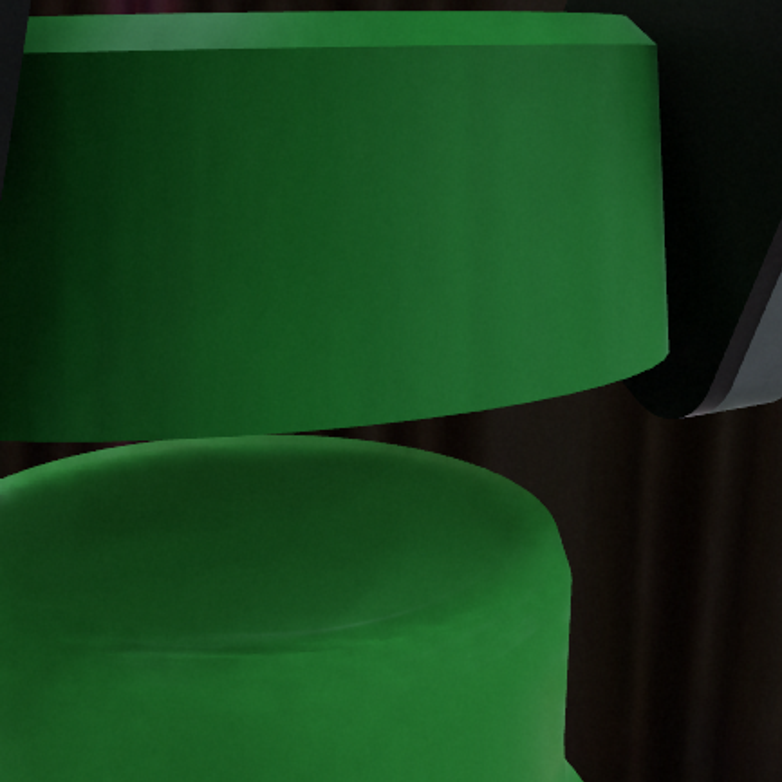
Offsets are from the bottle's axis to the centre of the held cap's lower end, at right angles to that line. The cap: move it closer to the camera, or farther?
Farther

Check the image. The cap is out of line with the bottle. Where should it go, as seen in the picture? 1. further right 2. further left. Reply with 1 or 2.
2

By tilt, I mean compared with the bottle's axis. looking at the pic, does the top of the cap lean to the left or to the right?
left

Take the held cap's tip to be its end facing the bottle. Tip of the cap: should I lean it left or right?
Left.

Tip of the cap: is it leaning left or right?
Right.

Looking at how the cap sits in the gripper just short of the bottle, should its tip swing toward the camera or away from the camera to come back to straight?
Its tip should swing 9° away from the camera.
